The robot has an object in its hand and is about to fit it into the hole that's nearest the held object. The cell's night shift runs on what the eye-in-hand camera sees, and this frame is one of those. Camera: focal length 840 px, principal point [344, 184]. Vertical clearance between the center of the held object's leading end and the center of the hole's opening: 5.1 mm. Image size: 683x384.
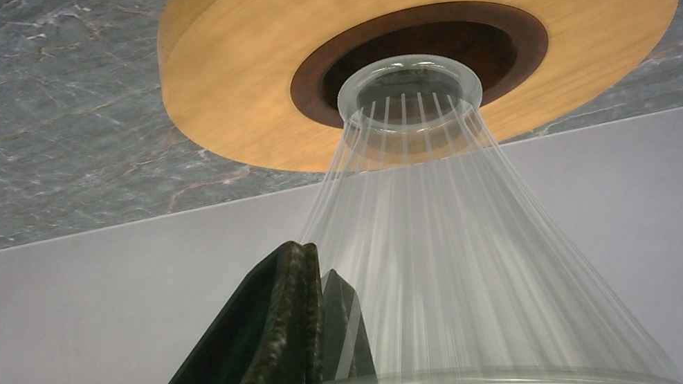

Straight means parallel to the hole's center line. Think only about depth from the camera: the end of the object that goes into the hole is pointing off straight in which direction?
Away from the camera
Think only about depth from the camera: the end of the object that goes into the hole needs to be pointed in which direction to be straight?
Toward the camera
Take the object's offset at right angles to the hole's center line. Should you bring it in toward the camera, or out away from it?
Out away from it
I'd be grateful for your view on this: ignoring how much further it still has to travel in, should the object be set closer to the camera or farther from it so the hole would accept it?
farther
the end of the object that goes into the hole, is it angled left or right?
right
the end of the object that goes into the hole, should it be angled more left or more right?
left
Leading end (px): [409, 94]
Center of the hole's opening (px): [419, 75]
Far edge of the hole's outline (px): [426, 114]
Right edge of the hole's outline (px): [517, 52]
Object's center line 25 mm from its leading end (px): [417, 189]
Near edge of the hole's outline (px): [409, 27]
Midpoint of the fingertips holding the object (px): [268, 307]
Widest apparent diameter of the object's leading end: 144 px
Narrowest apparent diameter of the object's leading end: 78 px
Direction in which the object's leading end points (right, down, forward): [-0.04, -0.89, 0.46]
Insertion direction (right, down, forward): [-0.17, -0.93, 0.34]
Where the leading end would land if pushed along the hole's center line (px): [404, 75]
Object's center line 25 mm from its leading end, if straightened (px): [430, 194]
